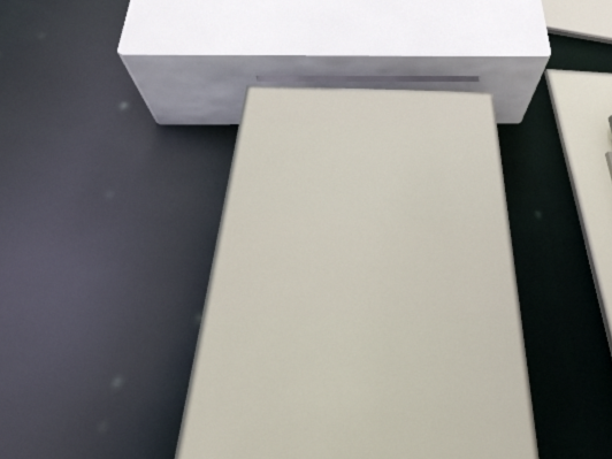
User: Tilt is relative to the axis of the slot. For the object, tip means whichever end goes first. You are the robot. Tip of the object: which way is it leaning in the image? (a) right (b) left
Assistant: a
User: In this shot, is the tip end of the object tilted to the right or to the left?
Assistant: It's tilted to the right.
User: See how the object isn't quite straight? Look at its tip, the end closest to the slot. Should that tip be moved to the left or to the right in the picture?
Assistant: Left
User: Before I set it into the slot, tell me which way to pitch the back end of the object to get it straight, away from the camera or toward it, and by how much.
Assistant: Away from the camera by 8°
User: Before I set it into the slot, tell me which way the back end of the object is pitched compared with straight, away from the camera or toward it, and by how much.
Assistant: Toward the camera by 8°
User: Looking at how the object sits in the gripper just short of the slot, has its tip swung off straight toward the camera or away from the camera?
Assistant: Its tip has swung 8° away from the camera.
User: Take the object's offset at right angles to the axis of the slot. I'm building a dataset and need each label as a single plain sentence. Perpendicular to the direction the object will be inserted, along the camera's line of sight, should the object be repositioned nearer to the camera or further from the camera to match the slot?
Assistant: It should be repositioned further from the camera.
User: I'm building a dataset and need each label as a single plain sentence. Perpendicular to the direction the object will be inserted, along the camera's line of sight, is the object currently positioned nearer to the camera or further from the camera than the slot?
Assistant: It is positioned nearer to the camera.
